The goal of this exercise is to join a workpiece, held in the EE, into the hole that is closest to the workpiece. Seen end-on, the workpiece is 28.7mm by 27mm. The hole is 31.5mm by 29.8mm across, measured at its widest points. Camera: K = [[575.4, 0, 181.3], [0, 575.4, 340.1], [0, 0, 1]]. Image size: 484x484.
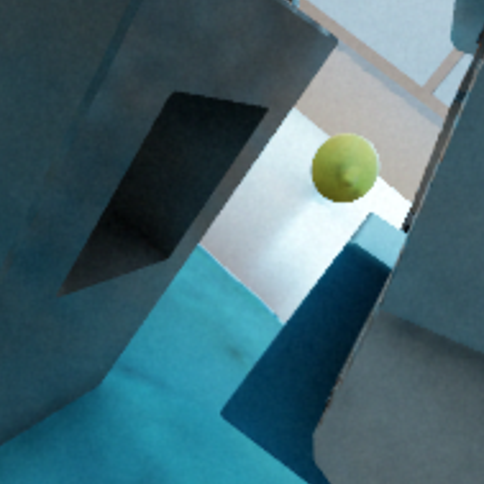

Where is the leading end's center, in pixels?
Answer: [299, 304]
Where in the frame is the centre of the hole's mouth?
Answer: [169, 196]
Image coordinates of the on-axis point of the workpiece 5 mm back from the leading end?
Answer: [329, 326]
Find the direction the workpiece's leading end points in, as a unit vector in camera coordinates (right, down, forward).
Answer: [-0.79, -0.60, 0.12]
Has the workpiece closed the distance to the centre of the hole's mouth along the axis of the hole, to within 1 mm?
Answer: no
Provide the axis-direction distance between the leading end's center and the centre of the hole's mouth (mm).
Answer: 23.3 mm
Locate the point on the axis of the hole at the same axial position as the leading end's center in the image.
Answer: [296, 307]
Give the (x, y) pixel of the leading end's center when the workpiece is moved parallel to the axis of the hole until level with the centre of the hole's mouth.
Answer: [176, 197]
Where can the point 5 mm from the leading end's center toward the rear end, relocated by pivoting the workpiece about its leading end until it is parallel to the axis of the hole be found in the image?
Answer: [327, 329]
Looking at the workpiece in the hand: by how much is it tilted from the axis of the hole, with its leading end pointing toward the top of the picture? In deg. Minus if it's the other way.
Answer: -5
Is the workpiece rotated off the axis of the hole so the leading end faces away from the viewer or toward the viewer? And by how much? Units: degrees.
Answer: toward, 3 degrees
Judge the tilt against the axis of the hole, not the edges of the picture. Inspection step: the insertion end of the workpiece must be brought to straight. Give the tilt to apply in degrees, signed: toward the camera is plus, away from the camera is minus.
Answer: -3°
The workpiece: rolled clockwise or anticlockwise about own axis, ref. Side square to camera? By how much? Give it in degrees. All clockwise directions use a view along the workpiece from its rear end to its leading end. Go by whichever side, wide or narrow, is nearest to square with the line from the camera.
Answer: anticlockwise, 18 degrees
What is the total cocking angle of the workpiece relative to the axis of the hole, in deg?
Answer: 6 degrees
